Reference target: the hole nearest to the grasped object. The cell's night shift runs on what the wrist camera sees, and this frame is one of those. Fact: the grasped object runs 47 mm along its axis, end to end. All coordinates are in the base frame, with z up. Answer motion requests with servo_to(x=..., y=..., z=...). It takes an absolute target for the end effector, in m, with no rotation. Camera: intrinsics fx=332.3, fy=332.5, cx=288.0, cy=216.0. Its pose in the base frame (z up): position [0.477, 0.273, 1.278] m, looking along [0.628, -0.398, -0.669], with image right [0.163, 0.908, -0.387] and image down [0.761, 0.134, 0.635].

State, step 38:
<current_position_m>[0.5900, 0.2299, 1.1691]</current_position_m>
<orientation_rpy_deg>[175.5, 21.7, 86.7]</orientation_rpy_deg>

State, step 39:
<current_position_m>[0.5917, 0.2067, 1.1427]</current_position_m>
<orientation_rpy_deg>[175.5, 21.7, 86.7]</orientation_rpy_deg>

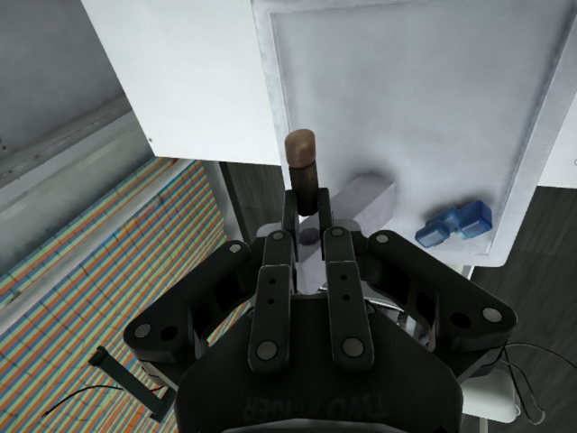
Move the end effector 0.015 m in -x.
servo_to(x=0.5767, y=0.2067, z=1.1427)

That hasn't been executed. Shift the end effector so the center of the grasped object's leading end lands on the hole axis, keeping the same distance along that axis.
servo_to(x=0.5917, y=0.2039, z=1.1421)

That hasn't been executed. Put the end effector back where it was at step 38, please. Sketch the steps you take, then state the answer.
Now at [0.5917, 0.2067, 1.1427]
Move by [-0.0017, 0.0232, 0.0264]
x: 0.5917 - 0.0017 = 0.5900
y: 0.2067 + 0.0232 = 0.2299
z: 1.1427 + 0.0264 = 1.1691
=> servo_to(x=0.5900, y=0.2299, z=1.1691)

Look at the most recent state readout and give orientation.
[175.5, 21.7, 86.7]
